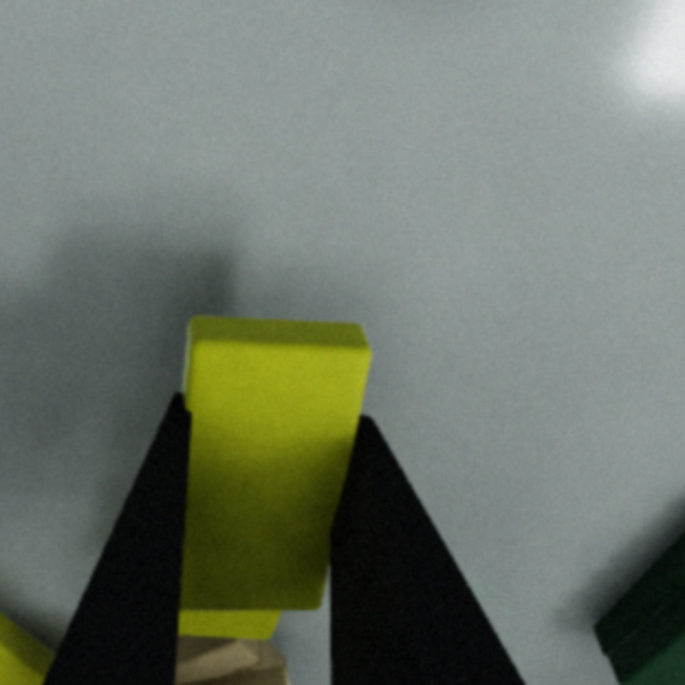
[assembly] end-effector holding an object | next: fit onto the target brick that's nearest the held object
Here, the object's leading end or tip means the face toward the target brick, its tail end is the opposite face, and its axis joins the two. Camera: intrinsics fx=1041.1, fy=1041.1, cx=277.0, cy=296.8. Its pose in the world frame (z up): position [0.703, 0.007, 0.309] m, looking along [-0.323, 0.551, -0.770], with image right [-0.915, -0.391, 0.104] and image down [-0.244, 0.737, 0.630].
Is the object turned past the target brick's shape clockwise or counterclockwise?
counterclockwise

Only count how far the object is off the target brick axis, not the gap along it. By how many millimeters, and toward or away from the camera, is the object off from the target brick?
29 mm toward the camera.

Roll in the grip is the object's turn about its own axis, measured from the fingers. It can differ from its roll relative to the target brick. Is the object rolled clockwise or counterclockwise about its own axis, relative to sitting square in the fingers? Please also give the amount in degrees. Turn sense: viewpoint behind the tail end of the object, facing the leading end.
6° counterclockwise

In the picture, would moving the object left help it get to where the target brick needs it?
Yes

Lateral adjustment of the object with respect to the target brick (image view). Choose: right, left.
Left

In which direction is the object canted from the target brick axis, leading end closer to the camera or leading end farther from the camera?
farther

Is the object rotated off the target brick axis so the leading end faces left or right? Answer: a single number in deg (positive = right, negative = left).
-2

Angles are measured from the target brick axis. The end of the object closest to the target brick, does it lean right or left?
It leans left.

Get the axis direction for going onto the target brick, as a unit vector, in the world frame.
[0.00, 0.00, -1.00]

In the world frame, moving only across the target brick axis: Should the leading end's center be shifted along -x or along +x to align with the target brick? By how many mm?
9 mm -x

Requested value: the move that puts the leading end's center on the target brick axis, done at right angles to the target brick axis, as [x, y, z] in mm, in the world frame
[-9.1, 27.9, 0.0]
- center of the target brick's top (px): [238, 559]
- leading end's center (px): [256, 455]
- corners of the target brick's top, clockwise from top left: [198, 458], [347, 473], [271, 643], [142, 635]
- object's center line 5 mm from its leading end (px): [260, 480]
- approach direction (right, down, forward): [-0.10, -0.63, 0.77]
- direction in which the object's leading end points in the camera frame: [-0.13, -0.49, 0.86]
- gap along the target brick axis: 6 mm
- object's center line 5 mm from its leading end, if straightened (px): [260, 485]
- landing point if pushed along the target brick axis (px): [252, 424]
